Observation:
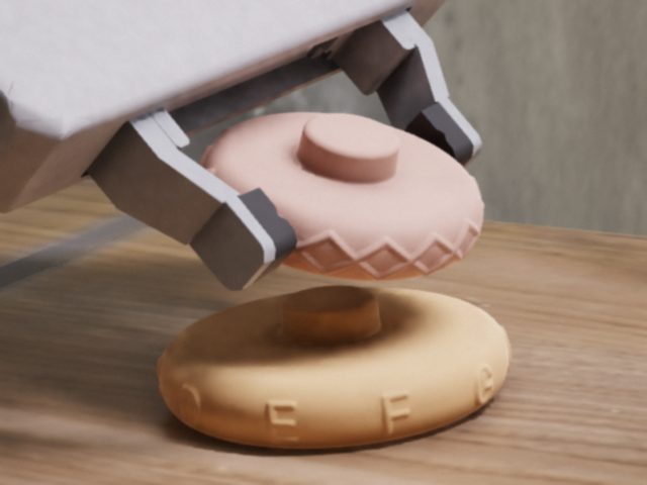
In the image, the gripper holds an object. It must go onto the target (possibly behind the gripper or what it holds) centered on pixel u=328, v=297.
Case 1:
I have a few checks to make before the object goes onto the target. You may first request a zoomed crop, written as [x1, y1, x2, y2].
[100, 10, 500, 410]
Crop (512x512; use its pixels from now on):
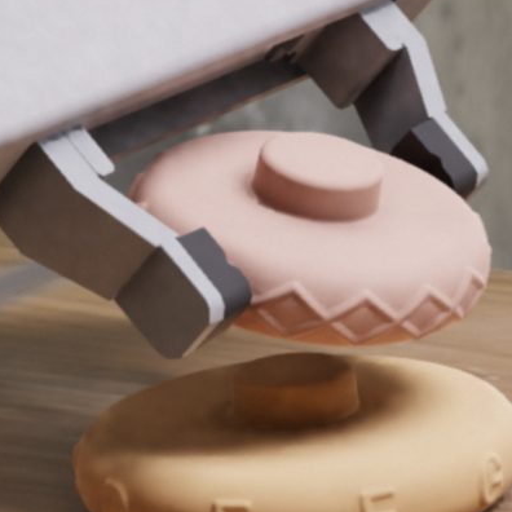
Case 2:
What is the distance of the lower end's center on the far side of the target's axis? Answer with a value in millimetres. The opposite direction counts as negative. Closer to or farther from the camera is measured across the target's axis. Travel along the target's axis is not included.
5.4
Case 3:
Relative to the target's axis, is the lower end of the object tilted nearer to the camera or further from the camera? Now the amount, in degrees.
further, 12°
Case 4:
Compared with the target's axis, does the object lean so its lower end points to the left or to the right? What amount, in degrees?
left, 14°
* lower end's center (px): [301, 270]
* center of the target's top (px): [292, 368]
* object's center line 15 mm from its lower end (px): [313, 205]
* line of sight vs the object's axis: 64°
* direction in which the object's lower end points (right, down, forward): [-0.17, 0.88, 0.44]
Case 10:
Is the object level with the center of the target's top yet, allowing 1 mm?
no
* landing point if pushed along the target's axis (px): [308, 359]
